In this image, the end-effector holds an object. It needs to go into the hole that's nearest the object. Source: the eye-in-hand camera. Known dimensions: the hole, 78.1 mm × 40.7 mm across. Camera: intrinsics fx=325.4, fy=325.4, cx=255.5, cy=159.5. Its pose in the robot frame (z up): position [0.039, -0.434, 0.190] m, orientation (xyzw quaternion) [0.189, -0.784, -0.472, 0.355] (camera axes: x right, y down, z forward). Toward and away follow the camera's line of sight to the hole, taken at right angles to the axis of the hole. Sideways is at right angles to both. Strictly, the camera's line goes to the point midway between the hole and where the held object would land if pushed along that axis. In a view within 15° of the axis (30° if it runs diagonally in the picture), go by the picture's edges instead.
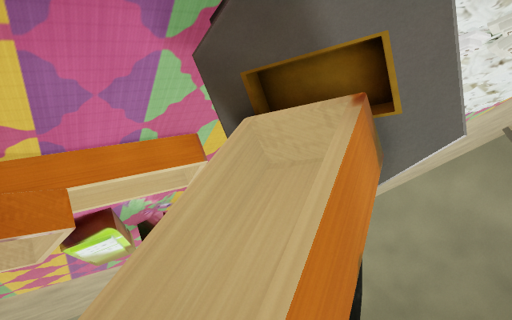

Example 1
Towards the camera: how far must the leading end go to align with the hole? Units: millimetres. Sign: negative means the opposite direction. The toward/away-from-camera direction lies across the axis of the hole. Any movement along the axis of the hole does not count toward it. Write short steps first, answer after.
Leading end at (310, 134), hole at (316, 91)
Gap along the axis ≈ 7.5 mm
Pushed straight in, it lands at (313, 128)
Its miss has a component of 33.7 px away from the camera
Scale that way ≈ 1.55 px/mm
Offset = 33.7 / 1.55 = 21.7 mm
Final answer: +21.7

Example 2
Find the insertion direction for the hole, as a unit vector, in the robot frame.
[-0.84, -0.01, -0.54]

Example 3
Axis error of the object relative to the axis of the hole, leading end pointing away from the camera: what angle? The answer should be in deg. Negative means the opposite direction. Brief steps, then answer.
Leading end at (310, 134)
50 mm back along its center line: (281, 190)
If it were straight, that would be at (285, 181)
The difference has a component of 9.9 px away from the camera
At about 1.58 px/mm, that's 9.9 / 1.58 = 6.3 mm
Its back end leans asin(6.3 / 50) = 7° that way, so its leading end points towards the camera
Final answer: -7

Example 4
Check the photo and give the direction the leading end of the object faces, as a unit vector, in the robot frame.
[-0.80, -0.12, -0.58]

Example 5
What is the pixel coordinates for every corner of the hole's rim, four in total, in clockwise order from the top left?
(245, 74), (381, 35), (395, 111), (267, 133)

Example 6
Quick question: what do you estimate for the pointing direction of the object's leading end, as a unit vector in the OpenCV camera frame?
[0.40, -0.60, 0.69]
